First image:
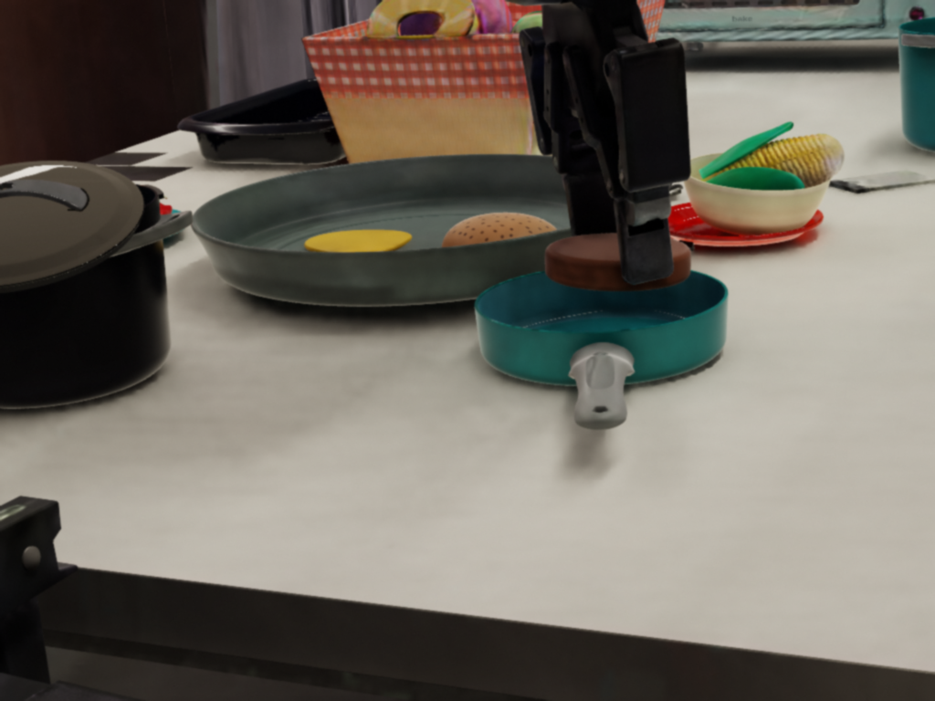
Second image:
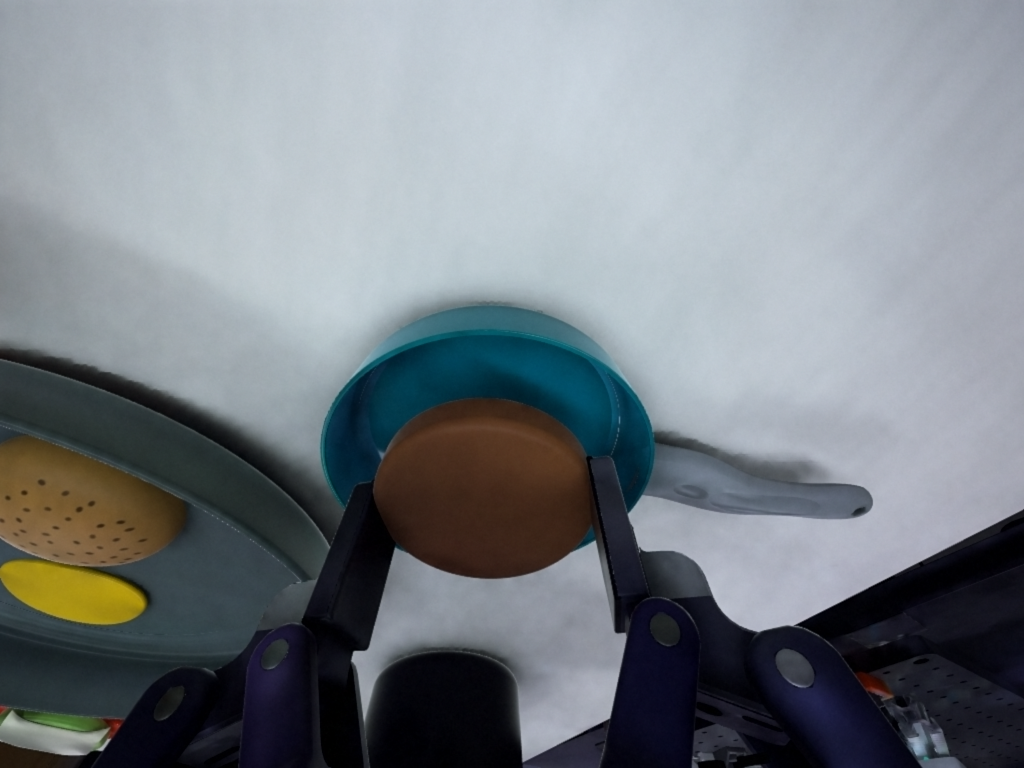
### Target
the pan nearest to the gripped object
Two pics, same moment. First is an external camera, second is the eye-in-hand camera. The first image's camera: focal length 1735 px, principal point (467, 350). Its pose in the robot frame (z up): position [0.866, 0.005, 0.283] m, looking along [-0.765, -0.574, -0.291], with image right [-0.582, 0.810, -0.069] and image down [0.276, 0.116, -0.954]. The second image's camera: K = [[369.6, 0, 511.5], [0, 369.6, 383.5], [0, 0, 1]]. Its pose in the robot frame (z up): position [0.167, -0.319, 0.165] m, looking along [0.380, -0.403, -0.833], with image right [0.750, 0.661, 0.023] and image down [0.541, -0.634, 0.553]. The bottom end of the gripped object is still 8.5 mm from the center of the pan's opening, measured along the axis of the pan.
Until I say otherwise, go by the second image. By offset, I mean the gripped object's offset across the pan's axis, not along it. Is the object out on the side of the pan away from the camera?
No

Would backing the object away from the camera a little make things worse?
No

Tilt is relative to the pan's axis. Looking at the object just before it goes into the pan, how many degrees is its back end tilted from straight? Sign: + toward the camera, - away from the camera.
+3°

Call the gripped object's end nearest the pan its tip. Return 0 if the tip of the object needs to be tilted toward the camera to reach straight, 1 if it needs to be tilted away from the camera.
0

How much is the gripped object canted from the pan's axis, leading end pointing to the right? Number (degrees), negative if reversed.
2

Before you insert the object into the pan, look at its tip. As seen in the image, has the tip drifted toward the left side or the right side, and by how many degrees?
The right side, 2 degrees
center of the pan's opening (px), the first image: (600, 296)
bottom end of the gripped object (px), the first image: (617, 276)
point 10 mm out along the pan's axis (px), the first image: (599, 274)
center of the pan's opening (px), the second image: (490, 477)
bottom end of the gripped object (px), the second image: (487, 480)
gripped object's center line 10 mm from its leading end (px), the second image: (485, 505)
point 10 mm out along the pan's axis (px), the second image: (489, 501)
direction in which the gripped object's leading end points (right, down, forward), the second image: [0.00, -0.50, 0.87]
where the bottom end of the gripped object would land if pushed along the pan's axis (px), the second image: (488, 461)
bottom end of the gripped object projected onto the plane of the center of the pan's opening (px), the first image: (618, 294)

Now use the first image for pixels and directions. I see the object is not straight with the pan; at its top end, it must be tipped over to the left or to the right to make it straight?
It must be tipped to the left.
